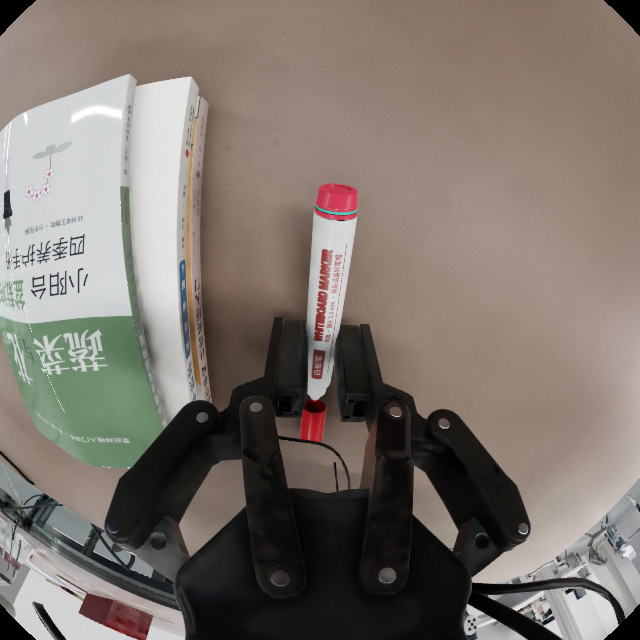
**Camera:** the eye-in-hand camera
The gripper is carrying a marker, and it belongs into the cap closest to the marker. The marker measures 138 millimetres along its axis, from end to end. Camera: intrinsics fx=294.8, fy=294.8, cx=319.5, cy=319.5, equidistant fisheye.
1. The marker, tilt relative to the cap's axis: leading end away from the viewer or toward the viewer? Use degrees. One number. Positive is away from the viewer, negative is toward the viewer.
21
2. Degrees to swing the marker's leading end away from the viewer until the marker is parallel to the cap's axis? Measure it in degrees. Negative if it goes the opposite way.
-21
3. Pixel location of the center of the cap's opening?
(314, 406)
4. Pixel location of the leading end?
(314, 400)
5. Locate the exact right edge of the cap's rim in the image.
(324, 407)
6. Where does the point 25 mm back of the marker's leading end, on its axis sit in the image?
(317, 378)
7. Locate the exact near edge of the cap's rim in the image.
(313, 412)
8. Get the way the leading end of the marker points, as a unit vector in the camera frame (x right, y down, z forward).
[-0.08, 0.74, 0.67]
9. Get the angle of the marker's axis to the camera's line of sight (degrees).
32°
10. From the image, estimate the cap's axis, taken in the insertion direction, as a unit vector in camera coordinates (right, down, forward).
[-0.09, 0.93, 0.35]
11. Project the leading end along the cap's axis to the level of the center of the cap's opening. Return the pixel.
(313, 406)
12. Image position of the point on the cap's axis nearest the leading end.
(315, 400)
